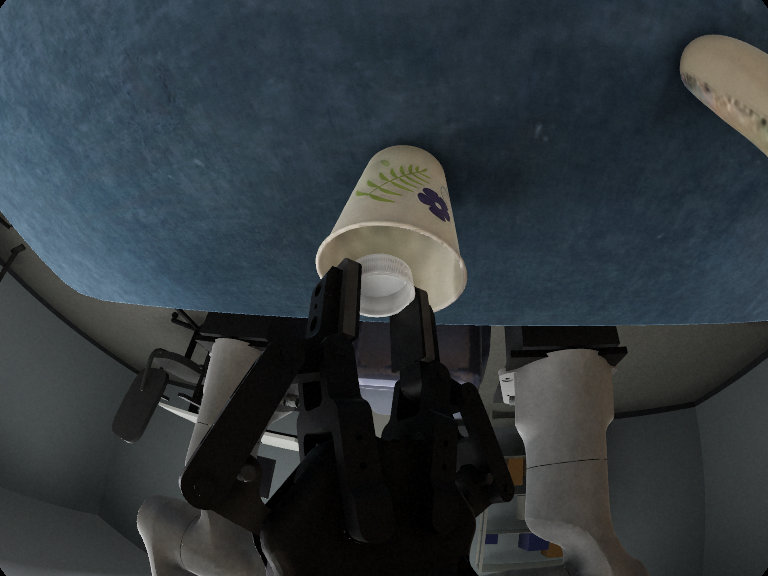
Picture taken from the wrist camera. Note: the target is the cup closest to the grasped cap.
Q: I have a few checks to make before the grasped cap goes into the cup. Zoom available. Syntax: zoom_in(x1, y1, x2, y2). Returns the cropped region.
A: zoom_in(210, 60, 560, 410)
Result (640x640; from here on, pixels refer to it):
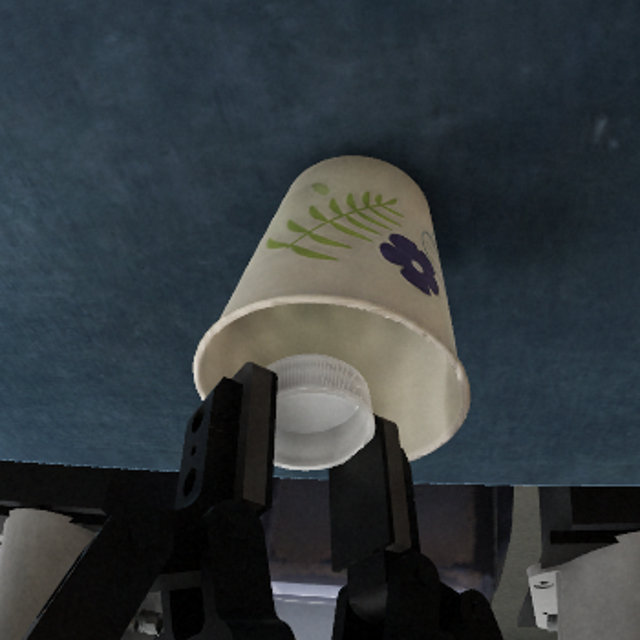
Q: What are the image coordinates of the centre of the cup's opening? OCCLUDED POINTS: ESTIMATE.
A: (329, 398)
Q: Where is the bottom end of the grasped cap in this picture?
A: (307, 393)
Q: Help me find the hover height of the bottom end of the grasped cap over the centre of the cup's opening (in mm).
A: 3.0 mm
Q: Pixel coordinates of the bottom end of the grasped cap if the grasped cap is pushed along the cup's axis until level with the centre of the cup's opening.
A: (308, 384)
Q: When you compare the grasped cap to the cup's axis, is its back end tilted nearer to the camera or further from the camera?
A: nearer
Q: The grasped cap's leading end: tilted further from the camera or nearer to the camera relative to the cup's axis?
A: further
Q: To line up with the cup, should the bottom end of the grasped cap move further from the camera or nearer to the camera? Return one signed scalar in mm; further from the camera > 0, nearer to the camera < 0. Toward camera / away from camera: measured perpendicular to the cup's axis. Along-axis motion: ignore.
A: +4.9
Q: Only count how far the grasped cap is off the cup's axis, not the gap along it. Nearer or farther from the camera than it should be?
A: nearer
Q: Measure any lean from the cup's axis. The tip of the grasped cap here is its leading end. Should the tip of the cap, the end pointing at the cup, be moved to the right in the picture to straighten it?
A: Yes
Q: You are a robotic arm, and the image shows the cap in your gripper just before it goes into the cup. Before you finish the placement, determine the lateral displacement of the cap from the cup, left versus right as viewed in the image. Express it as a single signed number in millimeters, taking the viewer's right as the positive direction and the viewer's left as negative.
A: -6.0 mm
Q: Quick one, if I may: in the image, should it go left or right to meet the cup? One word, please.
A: right
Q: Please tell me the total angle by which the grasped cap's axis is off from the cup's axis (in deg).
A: 12°
